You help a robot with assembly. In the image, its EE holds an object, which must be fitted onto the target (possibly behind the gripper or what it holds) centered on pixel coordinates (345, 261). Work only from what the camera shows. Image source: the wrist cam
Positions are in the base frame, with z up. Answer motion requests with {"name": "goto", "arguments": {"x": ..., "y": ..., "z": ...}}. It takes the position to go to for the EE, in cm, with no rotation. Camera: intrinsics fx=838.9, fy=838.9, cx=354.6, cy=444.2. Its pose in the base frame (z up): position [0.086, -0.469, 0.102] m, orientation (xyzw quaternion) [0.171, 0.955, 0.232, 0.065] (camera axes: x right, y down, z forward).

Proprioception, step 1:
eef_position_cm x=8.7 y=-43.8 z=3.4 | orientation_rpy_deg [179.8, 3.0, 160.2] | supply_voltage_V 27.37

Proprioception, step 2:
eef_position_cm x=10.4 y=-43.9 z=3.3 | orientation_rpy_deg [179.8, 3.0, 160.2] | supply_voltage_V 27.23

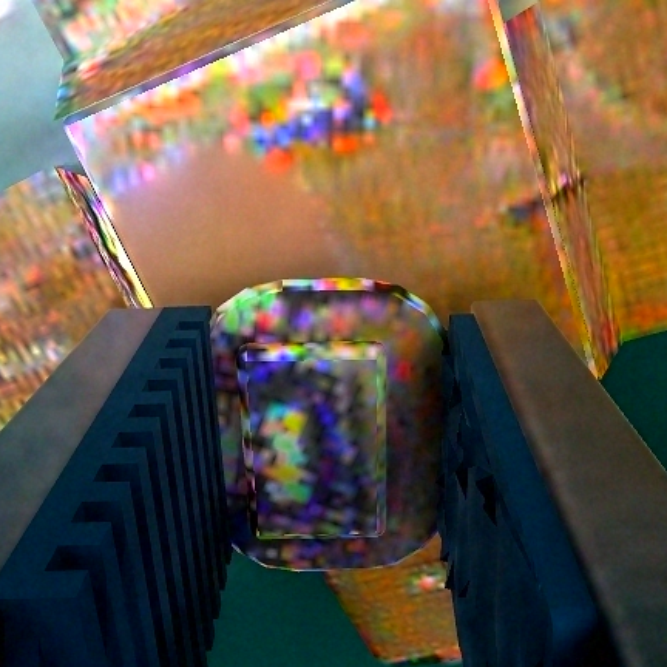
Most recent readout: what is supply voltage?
27.23 V
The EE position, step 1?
x=8.7 y=-43.8 z=3.4
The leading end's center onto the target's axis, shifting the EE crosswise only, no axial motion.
{"name": "goto", "arguments": {"x": 10.0, "y": -44.8, "z": 3.3}}
